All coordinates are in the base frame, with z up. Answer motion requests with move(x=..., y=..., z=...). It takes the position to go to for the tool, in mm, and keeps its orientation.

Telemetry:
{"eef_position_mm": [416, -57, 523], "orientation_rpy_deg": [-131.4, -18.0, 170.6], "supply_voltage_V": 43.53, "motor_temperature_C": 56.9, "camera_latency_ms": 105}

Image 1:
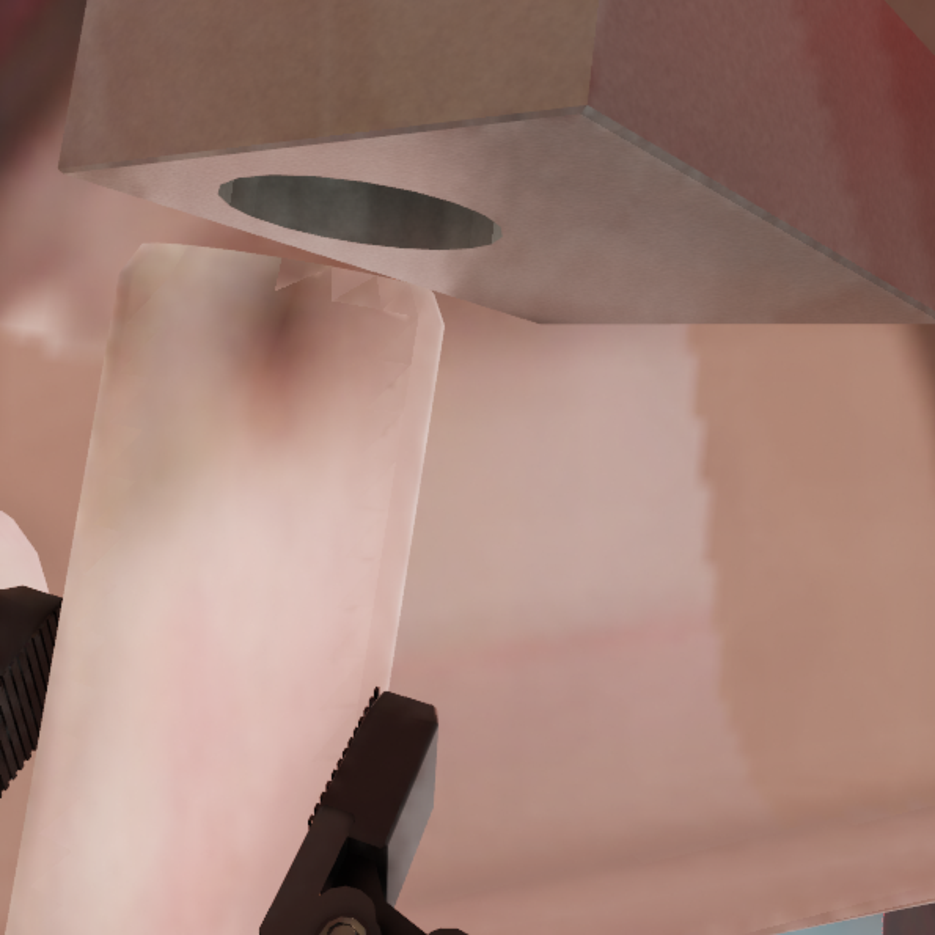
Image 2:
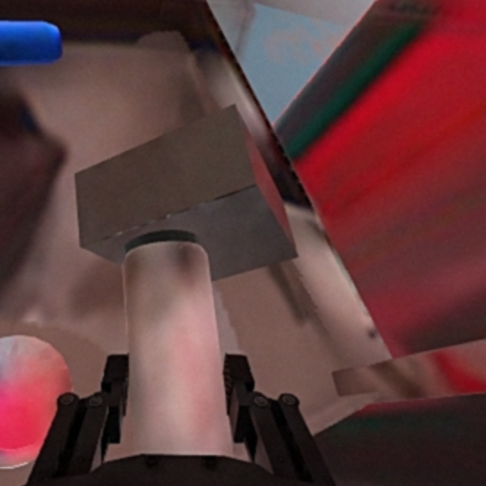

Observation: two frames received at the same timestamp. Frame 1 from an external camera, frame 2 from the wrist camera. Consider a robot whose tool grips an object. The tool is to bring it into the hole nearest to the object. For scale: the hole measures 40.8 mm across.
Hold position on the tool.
move(x=416, y=-57, z=523)
